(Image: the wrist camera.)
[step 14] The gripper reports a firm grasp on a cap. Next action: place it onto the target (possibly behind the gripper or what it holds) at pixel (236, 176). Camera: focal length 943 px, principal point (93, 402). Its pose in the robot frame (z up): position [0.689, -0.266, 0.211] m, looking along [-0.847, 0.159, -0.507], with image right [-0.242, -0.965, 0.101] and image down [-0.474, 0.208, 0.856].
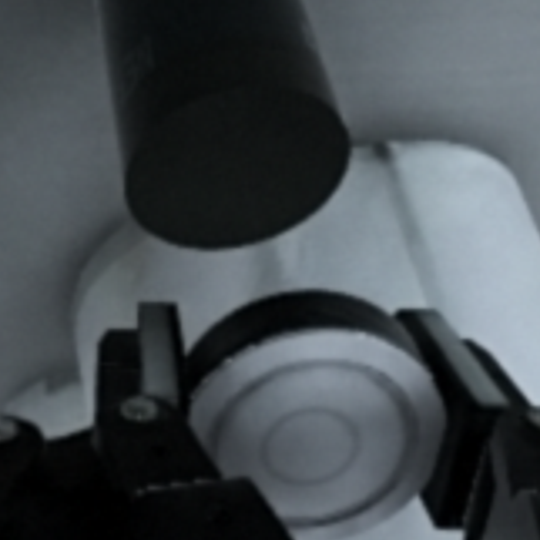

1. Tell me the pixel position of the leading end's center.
(296, 400)

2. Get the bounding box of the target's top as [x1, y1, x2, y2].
[124, 84, 350, 251]

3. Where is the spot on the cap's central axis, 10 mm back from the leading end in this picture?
(307, 437)

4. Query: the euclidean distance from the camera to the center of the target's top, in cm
17.3 cm

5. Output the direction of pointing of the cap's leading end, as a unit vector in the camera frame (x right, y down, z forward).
[0.01, -0.57, 0.82]

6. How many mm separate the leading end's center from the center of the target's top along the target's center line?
41.4 mm

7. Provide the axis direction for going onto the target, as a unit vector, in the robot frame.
[0.00, 0.00, -1.00]

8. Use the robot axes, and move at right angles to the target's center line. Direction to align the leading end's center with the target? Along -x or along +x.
+x

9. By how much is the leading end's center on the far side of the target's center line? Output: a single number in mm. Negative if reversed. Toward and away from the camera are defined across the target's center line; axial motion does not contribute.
9.1

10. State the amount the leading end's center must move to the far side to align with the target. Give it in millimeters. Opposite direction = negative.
-9.1

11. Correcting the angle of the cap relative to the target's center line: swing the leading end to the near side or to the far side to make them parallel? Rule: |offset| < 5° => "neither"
near side

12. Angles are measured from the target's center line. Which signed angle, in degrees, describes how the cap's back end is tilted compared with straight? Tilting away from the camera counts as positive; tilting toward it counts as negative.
-26°

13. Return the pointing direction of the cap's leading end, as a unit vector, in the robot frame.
[-0.43, 0.00, -0.90]
